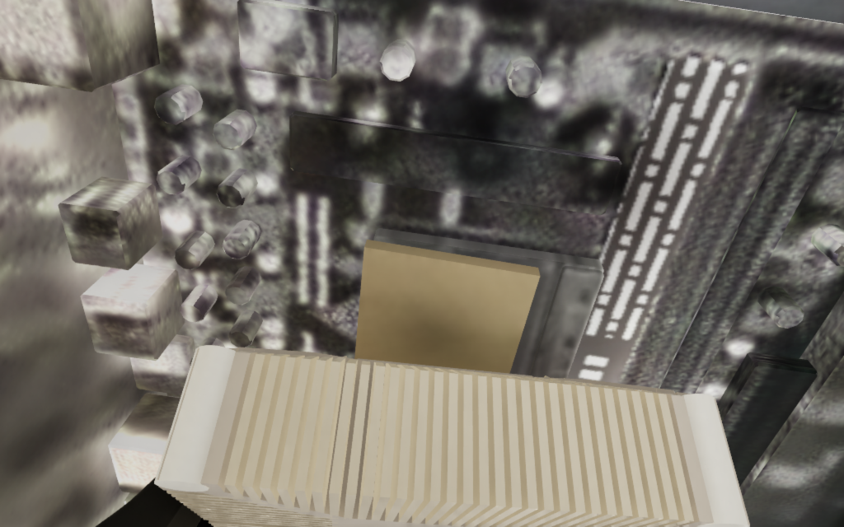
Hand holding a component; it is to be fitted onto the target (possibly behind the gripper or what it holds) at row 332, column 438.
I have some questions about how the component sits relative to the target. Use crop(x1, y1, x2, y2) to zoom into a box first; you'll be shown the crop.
crop(190, 27, 690, 527)
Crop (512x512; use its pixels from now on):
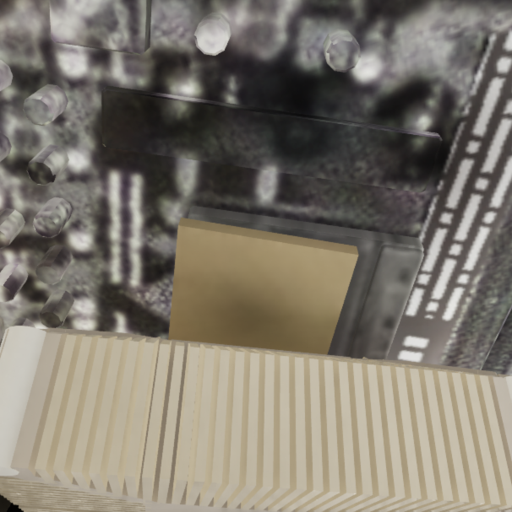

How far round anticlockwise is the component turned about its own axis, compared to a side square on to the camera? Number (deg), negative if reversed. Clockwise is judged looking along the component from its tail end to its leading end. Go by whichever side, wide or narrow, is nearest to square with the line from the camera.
-8

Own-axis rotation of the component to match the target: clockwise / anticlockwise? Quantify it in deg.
1 deg anticlockwise

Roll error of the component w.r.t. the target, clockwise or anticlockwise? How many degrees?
1 deg clockwise

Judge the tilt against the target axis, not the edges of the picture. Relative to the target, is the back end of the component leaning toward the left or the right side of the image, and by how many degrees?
Toward the right side, 2 degrees

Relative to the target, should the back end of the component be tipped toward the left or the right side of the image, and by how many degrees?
Toward the left side, 2 degrees

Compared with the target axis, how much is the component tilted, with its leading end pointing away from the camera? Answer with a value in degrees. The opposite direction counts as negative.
-25

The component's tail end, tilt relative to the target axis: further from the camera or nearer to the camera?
further

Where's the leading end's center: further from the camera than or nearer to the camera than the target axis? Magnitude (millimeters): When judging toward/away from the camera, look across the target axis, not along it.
0.8 mm nearer

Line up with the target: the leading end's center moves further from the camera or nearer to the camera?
further
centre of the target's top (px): [254, 313]
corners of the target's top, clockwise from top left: [177, 224], [360, 253], [318, 387], [164, 363]
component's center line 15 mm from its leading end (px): [246, 455]
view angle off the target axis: 39 deg
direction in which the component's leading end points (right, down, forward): [0.05, -0.83, 0.56]
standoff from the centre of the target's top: 21.5 mm
